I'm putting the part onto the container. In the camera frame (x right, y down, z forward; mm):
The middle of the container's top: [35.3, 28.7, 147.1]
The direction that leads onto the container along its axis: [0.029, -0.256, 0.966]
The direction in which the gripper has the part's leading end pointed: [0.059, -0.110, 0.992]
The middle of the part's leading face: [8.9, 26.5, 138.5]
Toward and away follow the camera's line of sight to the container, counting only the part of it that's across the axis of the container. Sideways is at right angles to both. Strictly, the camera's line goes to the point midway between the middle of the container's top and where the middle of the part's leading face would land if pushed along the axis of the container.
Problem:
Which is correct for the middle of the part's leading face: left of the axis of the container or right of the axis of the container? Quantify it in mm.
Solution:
24 mm left
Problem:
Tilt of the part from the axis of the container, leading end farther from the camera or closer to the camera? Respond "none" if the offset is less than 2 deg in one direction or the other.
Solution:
Farther
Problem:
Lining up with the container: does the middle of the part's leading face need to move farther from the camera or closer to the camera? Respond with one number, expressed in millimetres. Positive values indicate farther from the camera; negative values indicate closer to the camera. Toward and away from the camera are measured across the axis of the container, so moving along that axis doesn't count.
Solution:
11
